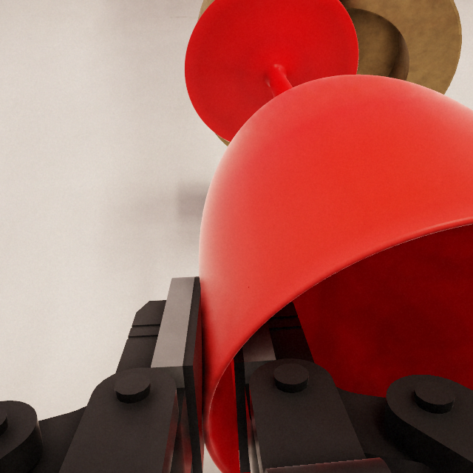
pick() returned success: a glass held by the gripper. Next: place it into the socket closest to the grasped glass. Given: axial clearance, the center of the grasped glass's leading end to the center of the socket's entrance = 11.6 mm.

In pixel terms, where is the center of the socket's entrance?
(327, 83)
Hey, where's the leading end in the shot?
(271, 69)
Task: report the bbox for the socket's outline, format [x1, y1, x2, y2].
[248, 8, 408, 142]
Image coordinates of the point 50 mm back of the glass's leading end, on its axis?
(296, 119)
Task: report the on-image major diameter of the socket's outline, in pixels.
168 px
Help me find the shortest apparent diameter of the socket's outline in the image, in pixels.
127 px
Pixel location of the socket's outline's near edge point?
(314, 12)
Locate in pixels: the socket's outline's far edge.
(337, 139)
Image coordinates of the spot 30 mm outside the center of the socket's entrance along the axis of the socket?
(339, 126)
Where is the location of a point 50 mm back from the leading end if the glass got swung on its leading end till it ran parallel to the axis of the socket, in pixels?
(287, 152)
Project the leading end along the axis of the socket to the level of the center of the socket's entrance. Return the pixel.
(268, 53)
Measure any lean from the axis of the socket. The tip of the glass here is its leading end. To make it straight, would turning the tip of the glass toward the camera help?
Yes
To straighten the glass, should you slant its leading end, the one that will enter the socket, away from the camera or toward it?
toward
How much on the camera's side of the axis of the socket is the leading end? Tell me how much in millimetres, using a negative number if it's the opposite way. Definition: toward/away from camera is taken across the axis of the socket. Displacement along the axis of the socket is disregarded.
25.9
